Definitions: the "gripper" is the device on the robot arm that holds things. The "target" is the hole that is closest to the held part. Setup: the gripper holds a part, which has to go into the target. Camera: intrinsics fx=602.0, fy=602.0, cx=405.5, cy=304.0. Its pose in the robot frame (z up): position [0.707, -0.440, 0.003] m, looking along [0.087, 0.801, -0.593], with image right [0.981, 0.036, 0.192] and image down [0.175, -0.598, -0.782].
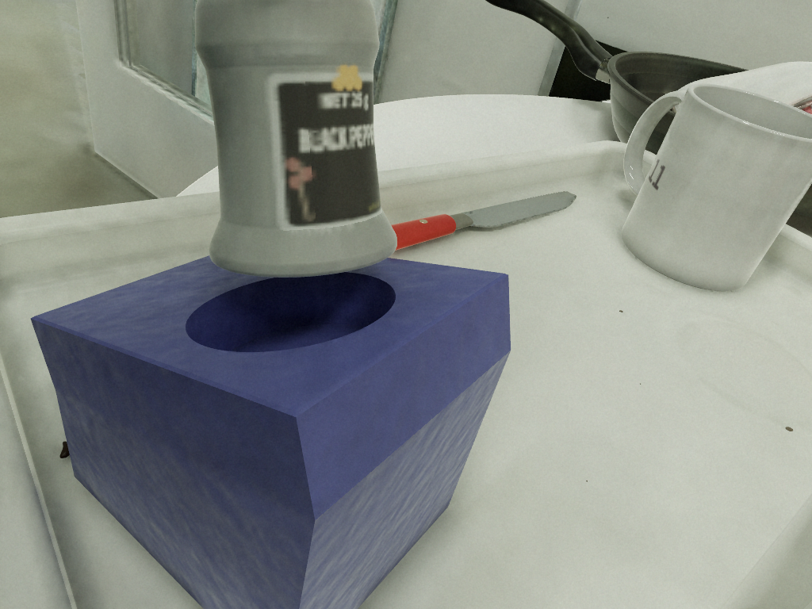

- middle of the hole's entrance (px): (292, 305)
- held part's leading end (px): (305, 251)
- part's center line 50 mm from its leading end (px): (287, 23)
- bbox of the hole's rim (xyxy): [185, 271, 395, 352]
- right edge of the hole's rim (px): (393, 289)
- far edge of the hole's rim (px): (289, 274)
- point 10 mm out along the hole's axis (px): (285, 265)
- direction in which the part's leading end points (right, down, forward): [0.02, 0.94, 0.34]
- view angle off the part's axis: 75°
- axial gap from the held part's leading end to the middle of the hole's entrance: 11.1 mm
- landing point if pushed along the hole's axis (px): (312, 294)
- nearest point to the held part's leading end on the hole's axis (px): (285, 261)

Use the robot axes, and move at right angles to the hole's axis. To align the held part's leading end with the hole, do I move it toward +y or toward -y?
-y

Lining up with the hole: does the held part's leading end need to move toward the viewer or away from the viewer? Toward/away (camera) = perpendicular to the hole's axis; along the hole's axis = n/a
toward

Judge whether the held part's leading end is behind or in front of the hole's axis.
behind

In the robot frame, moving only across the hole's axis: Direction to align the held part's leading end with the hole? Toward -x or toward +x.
-x

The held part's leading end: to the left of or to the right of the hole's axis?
right

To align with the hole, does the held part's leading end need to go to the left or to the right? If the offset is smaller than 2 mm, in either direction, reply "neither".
left

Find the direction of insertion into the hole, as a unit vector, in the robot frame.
[0.28, -0.26, -0.92]

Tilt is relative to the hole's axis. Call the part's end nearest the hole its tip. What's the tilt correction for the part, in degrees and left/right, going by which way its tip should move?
4° right

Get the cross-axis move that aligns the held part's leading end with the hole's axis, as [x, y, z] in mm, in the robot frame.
[-3.7, -6.5, 0.7]

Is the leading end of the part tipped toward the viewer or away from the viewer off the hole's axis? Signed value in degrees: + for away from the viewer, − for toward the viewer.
-1

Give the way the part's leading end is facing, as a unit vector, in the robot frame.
[0.21, -0.29, -0.93]
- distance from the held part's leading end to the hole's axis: 7.5 mm
